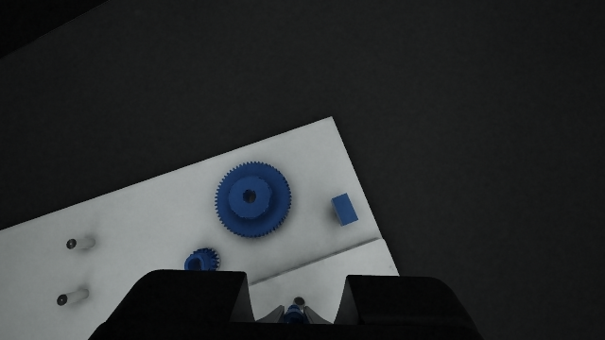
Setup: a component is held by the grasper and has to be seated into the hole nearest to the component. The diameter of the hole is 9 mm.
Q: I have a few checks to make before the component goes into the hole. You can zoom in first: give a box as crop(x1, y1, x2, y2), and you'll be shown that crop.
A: crop(270, 240, 370, 340)
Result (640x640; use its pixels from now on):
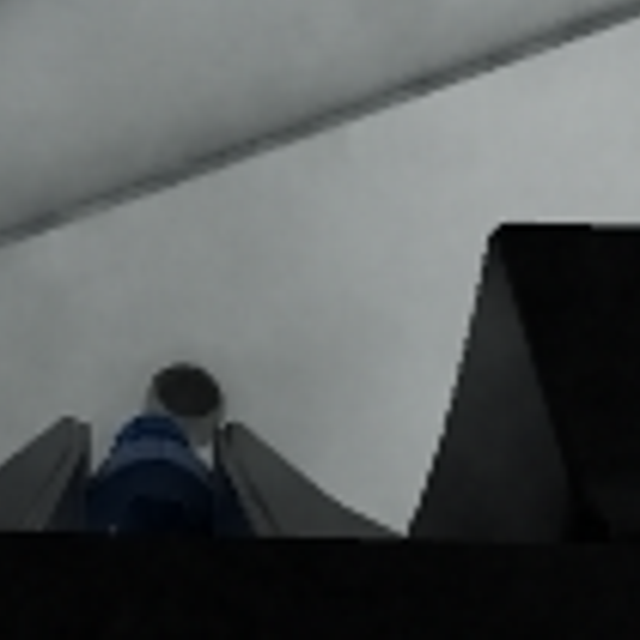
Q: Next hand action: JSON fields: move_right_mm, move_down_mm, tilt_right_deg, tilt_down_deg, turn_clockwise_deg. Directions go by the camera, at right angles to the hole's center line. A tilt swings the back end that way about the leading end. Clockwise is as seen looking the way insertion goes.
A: {"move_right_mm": 2.1, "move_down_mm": -0.2, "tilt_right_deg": -4, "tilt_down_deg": 3, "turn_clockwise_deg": 0}
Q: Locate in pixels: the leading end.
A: (151, 456)
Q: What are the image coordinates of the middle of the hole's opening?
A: (182, 408)
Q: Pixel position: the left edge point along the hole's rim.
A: (142, 408)
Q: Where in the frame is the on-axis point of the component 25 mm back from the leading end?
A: (147, 525)
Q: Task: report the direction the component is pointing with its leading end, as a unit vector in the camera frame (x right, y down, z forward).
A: [-0.02, 0.29, 0.96]
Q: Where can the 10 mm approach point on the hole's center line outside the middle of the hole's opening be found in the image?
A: (176, 434)
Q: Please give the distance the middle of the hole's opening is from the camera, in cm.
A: 20.7 cm
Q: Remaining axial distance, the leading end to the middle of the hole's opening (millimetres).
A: Unclear when looking along the axis: probably 7 to 29 mm. A side view would help.
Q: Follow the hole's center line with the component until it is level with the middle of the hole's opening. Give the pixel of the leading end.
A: (164, 410)
